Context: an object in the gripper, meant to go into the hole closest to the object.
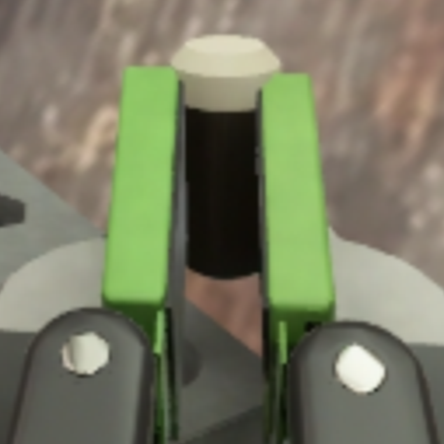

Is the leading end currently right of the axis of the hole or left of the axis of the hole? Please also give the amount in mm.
Right, 8.7 mm

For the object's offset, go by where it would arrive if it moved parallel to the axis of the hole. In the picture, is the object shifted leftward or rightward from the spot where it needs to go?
It's shifted rightward.

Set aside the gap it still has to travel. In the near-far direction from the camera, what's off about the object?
It's too far from the camera.

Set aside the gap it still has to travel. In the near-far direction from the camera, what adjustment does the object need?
Move it nearer the camera.

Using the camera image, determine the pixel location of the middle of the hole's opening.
(144, 354)

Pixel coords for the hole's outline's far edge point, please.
(151, 323)

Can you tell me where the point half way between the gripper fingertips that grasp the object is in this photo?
(222, 130)

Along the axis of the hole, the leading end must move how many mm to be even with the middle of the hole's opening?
12.6 mm

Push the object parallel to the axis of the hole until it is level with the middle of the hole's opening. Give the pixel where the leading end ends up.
(211, 347)

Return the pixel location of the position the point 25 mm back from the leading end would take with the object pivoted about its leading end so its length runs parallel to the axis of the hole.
(252, 83)
